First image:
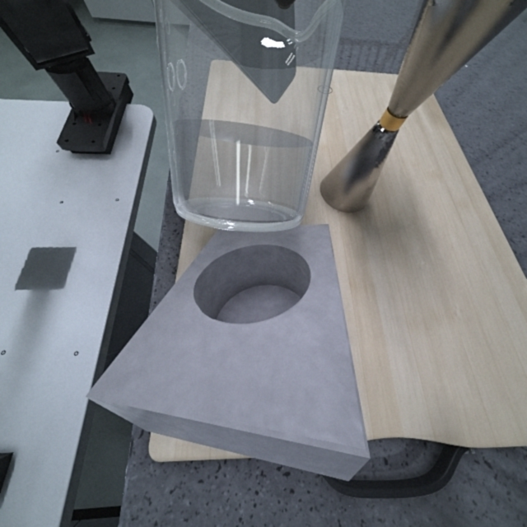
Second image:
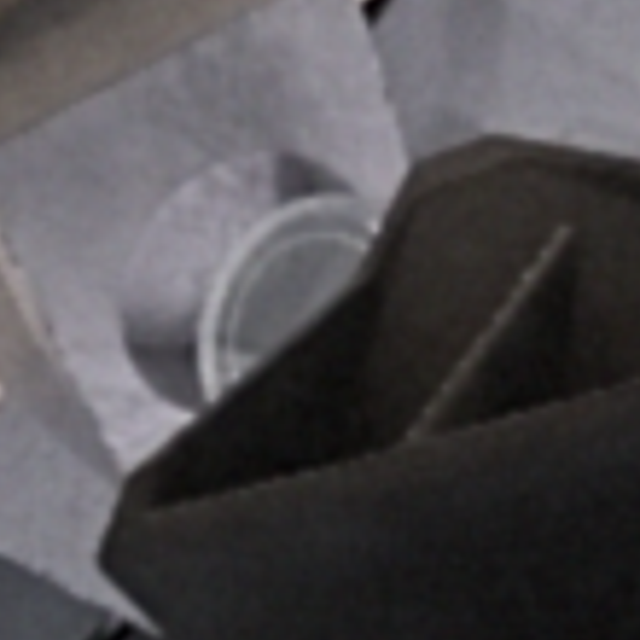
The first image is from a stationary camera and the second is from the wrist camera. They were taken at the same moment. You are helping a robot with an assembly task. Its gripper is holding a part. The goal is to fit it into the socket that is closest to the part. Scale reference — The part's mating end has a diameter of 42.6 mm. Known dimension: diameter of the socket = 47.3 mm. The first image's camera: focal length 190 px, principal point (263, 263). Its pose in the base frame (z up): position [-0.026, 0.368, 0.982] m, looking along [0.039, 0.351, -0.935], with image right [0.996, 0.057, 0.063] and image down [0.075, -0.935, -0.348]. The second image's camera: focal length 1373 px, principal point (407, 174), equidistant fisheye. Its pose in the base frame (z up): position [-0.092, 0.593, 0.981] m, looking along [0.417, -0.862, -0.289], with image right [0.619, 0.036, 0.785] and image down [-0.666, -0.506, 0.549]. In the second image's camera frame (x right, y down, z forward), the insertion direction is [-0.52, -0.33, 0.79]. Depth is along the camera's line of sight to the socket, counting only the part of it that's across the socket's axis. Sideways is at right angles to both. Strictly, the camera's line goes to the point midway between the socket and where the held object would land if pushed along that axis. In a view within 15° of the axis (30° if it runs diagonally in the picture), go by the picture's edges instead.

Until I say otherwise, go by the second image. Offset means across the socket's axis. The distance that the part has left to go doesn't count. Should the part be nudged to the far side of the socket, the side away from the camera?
Yes
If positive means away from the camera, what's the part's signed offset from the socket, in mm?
-3.3 mm
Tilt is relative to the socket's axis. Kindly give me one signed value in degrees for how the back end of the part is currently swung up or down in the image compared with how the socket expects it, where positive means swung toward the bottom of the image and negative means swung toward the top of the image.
-16°
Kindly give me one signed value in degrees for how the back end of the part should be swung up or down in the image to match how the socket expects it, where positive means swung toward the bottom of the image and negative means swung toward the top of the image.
+16°
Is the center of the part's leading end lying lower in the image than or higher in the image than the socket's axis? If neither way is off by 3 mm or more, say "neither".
neither
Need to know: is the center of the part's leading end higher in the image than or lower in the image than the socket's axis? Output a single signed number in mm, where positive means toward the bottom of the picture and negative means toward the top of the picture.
-1.2
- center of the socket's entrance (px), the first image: (251, 275)
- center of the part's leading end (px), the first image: (241, 216)
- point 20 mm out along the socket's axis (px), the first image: (241, 231)
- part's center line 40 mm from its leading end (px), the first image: (250, 60)
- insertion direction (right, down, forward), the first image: [0.14, 0.80, 0.59]
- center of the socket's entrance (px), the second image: (253, 290)
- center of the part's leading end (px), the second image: (316, 336)
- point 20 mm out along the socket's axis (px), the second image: (310, 342)
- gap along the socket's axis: 24.1 mm
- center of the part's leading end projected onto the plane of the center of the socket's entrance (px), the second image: (246, 273)
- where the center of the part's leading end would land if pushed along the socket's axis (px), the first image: (253, 269)
